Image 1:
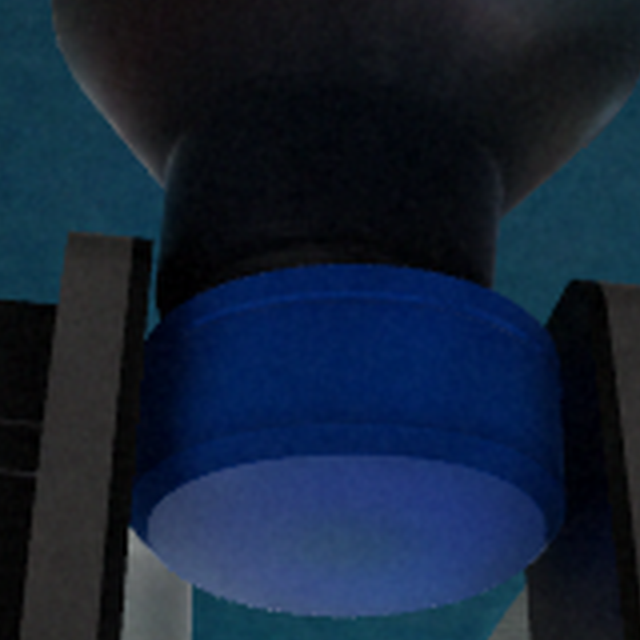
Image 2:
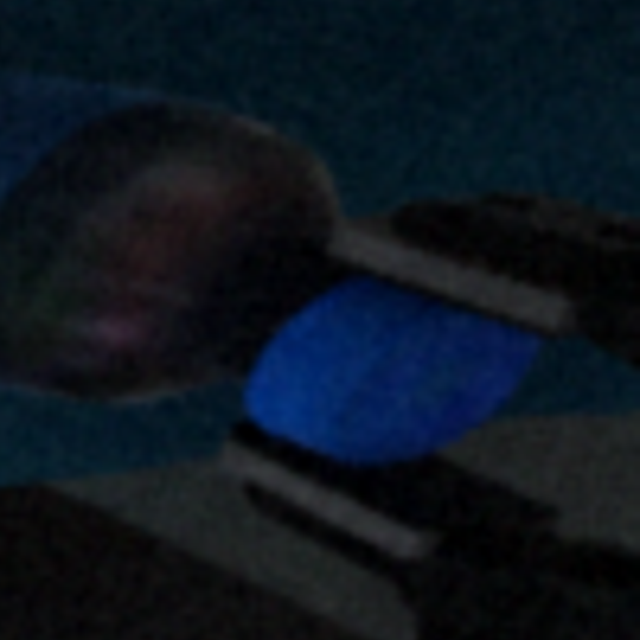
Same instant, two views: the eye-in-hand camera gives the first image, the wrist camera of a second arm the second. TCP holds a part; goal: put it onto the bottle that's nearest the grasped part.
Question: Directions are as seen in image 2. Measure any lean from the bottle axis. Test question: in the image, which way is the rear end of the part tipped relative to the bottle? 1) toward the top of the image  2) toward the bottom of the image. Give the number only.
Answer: 2

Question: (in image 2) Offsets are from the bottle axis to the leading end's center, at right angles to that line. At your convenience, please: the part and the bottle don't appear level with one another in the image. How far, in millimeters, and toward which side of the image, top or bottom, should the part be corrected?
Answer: Toward the top, 3.1 mm

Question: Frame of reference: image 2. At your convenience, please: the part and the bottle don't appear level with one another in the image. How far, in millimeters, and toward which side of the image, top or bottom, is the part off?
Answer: Toward the bottom, 3.1 mm

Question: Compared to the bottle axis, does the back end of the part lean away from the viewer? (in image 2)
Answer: yes
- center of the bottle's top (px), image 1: (319, 330)
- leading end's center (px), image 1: (348, 377)
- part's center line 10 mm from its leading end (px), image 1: (350, 486)
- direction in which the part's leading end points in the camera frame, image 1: [-0.02, -0.83, 0.56]
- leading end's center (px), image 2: (353, 350)
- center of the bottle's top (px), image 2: (348, 328)
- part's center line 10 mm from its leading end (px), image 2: (412, 373)
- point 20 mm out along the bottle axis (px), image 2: (473, 366)
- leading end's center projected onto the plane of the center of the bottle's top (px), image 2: (334, 343)
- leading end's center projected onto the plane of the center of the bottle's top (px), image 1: (350, 344)
